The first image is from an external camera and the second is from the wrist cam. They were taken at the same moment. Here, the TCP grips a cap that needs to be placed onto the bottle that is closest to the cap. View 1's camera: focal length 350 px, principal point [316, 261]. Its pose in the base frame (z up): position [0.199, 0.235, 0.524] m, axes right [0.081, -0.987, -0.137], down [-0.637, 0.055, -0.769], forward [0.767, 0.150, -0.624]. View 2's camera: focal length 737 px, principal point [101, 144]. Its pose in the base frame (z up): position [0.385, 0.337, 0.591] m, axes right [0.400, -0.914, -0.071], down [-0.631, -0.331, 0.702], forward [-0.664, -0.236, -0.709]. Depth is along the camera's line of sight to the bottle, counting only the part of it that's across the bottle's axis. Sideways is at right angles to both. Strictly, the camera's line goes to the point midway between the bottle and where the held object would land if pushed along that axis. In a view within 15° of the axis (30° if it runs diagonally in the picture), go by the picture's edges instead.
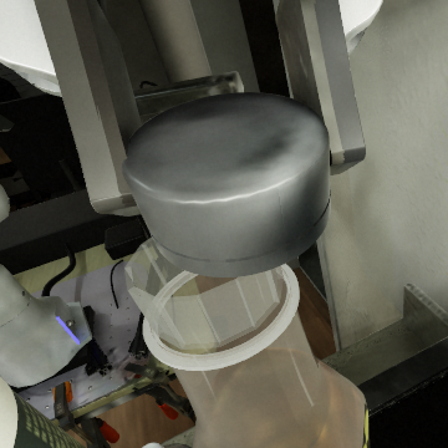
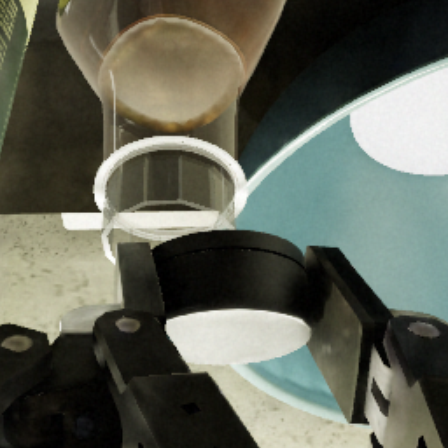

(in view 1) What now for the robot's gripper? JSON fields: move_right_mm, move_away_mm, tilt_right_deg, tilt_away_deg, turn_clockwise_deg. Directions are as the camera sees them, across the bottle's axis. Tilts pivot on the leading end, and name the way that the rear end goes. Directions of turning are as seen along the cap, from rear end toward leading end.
{"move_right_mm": -12.0, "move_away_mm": 0.4, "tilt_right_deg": -3, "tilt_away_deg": 11, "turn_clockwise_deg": 0}
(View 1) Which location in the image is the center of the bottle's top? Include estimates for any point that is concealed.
[199, 249]
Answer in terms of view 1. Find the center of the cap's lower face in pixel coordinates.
[244, 211]
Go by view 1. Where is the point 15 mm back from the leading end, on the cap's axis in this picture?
[231, 149]
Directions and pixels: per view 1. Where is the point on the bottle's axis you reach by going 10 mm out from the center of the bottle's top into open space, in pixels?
[182, 210]
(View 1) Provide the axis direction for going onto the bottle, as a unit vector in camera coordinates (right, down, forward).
[0.14, 0.77, 0.62]
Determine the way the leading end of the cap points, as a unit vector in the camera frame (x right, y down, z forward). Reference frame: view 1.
[0.01, 0.67, 0.74]
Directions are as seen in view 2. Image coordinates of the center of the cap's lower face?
[220, 265]
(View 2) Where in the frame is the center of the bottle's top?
[168, 243]
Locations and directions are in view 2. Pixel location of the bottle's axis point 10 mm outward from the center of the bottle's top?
[168, 278]
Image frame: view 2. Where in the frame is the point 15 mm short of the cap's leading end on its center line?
[226, 326]
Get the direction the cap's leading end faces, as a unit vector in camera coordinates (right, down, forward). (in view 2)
[0.00, -0.82, 0.57]
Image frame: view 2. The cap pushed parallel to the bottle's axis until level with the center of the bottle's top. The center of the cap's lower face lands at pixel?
[219, 245]
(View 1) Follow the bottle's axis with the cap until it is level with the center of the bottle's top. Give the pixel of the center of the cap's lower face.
[250, 233]
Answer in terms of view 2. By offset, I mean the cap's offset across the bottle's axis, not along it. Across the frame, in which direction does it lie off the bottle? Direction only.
right
